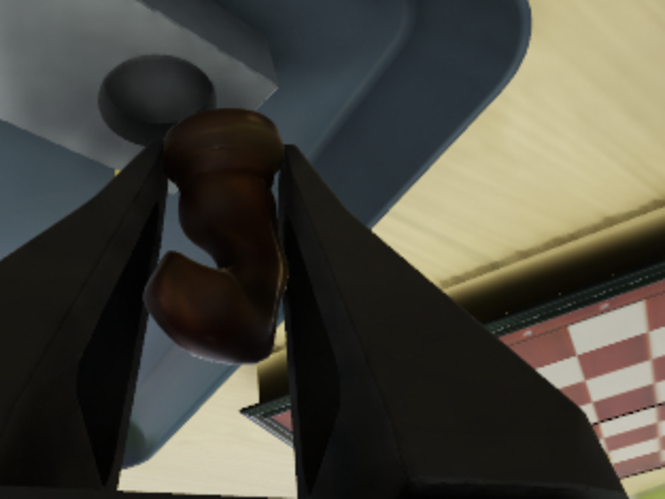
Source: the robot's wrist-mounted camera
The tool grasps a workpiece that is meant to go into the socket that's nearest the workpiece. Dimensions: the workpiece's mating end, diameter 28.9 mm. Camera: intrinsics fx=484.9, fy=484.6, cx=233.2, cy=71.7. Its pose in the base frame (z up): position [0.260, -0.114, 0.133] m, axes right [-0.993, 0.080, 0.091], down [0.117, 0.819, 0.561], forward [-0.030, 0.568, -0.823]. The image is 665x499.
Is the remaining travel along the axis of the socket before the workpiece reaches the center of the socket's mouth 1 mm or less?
No

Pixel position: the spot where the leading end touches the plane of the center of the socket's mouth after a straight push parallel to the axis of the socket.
[217, 99]

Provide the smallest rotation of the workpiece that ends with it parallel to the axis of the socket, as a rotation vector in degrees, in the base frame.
[16, -1, 0]

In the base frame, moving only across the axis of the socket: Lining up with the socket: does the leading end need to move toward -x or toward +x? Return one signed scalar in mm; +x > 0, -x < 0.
15.9

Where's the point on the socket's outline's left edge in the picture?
[98, 105]

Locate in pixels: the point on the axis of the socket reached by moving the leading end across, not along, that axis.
[155, 145]

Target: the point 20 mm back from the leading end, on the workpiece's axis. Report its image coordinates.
[229, 220]

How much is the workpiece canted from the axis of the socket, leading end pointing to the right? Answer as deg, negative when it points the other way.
-1

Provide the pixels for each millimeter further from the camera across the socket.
3.0

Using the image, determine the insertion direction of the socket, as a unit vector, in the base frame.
[0.00, 0.00, -1.00]

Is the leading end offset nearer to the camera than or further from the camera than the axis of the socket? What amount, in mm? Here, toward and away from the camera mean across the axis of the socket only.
Nearer, 1.0 mm

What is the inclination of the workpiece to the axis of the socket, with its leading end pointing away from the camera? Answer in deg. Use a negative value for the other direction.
-16

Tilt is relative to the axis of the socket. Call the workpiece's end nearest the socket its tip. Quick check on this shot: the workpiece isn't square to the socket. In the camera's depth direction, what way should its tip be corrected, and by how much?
Away from the camera, 16°

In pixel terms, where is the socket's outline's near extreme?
[154, 54]

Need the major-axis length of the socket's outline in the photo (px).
119 px

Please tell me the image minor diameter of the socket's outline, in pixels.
93 px

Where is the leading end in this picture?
[221, 140]

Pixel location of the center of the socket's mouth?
[158, 103]

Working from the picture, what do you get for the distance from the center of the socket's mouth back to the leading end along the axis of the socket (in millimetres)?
16.2 mm

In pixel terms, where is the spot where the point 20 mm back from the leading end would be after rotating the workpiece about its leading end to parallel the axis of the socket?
[228, 205]

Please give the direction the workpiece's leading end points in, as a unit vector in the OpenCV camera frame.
[-0.10, -0.77, 0.63]
